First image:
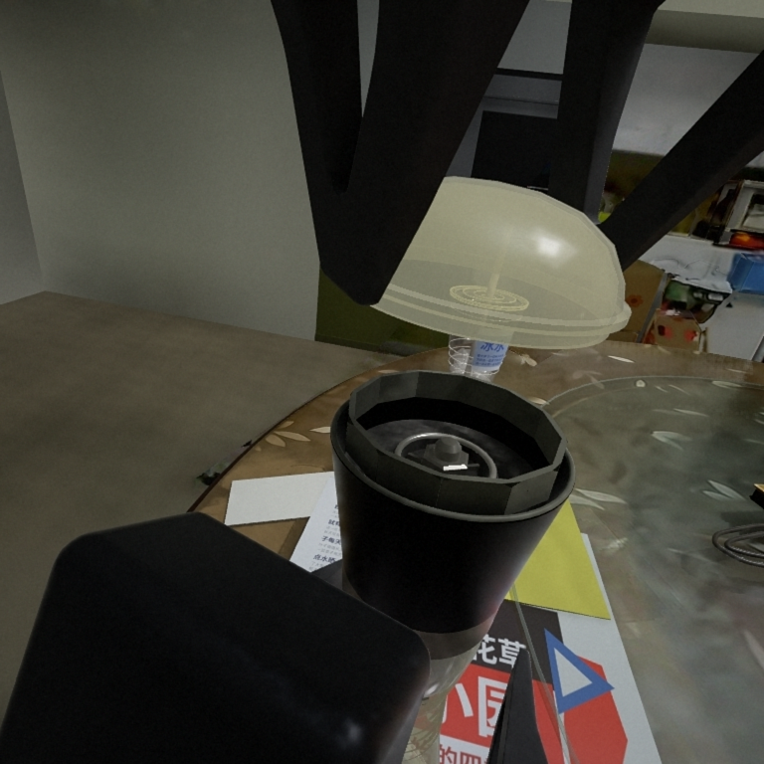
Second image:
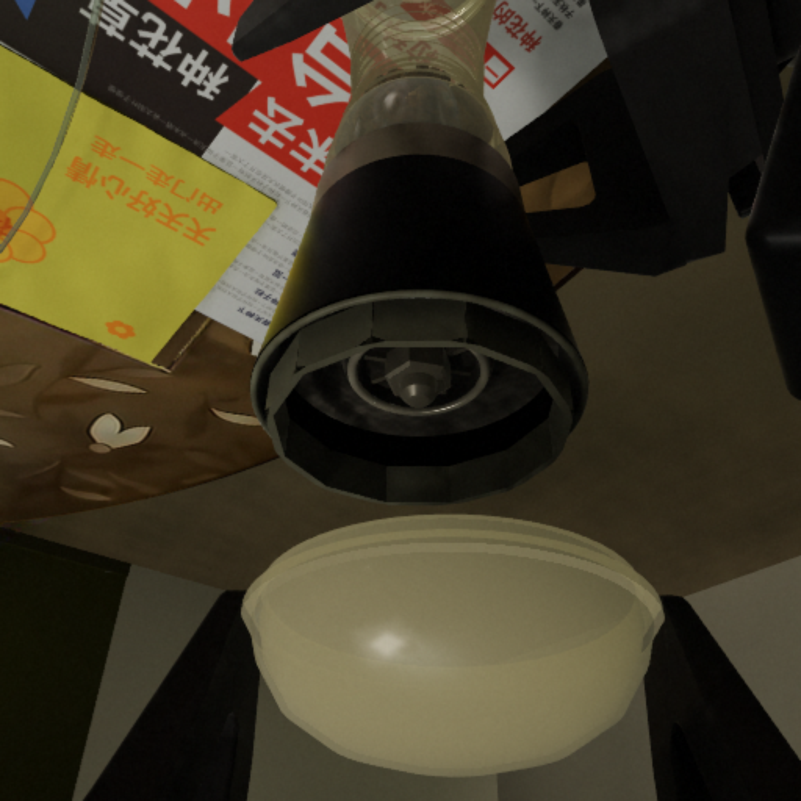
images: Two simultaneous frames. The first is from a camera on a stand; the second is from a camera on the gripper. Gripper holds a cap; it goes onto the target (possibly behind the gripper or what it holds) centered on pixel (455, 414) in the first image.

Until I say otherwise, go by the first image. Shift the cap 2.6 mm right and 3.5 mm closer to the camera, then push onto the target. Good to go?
Not yet. That move goes the wrong way. Swing the cap's back end 3° left, pivoting on its leading end. Shift the cap 2.6 mm right and 3.5 mm farther from the camera. Then guide it straight on.
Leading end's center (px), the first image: [469, 293]
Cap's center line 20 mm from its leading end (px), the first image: [496, 187]
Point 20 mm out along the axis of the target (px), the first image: [473, 335]
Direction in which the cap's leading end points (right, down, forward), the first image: [-0.16, 0.88, 0.45]
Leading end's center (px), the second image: [448, 607]
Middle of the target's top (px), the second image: [418, 437]
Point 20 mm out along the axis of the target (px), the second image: [418, 547]
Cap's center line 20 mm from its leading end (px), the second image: [450, 759]
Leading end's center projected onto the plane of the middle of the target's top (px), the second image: [443, 434]
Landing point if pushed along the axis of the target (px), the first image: [443, 419]
